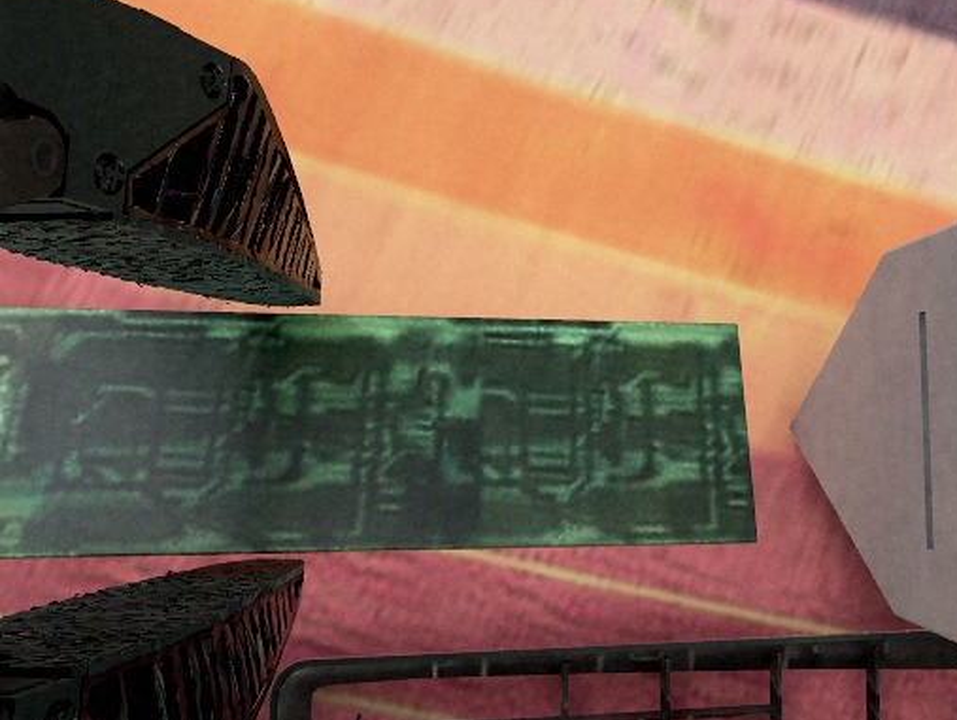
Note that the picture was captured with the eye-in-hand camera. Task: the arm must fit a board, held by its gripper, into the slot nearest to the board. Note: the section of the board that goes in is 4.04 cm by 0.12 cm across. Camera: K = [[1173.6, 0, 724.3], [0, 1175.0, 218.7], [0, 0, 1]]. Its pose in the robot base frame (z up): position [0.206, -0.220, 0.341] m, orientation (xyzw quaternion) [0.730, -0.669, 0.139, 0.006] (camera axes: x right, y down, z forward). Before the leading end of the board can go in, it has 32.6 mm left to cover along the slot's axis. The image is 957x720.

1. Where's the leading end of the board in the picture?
(746, 428)
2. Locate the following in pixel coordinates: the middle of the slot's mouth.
(926, 429)
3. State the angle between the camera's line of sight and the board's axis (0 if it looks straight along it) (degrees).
76
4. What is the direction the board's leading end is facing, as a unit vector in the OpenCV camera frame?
[0.97, 0.04, 0.23]
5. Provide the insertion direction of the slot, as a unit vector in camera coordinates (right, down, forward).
[0.98, 0.03, 0.21]
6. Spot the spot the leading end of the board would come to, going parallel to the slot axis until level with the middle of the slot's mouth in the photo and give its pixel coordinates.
(920, 427)
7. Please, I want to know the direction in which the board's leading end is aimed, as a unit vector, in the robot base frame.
[0.07, -1.00, -0.02]
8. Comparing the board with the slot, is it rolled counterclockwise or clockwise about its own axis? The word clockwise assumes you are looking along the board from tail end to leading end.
Counterclockwise
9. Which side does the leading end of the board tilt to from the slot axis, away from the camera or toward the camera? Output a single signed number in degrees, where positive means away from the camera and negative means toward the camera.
+1
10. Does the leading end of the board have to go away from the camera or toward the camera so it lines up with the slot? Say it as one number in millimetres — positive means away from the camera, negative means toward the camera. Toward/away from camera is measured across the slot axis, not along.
-2
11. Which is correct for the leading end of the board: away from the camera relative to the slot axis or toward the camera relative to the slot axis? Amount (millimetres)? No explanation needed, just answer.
2 mm away
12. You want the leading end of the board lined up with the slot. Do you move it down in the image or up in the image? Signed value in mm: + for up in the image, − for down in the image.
0
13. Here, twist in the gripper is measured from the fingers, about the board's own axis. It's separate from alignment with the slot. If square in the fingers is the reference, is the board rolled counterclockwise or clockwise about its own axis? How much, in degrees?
21° counterclockwise
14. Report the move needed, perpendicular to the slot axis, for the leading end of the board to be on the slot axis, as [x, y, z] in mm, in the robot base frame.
[-0.4, 0.0, 2.5]
